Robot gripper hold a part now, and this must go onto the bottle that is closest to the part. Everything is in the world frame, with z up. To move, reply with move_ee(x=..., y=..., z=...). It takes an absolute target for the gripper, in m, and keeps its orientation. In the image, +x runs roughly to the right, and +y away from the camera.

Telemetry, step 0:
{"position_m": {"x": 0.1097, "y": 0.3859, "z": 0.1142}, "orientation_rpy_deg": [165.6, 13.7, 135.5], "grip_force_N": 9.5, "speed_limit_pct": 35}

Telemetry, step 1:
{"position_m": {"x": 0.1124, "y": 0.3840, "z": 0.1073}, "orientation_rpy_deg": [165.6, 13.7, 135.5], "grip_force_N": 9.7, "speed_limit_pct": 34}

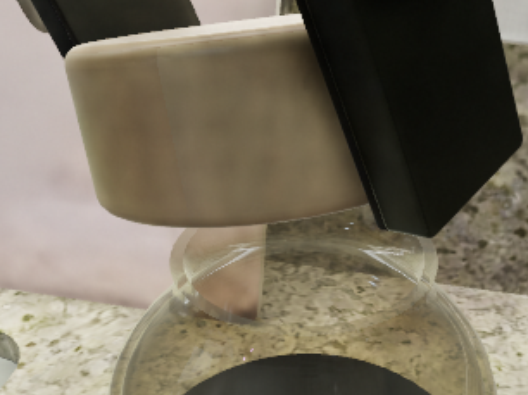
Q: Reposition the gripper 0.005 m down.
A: move_ee(x=0.1124, y=0.3840, z=0.1023)

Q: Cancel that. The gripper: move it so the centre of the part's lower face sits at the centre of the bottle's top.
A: move_ee(x=0.1159, y=0.3853, z=0.0935)
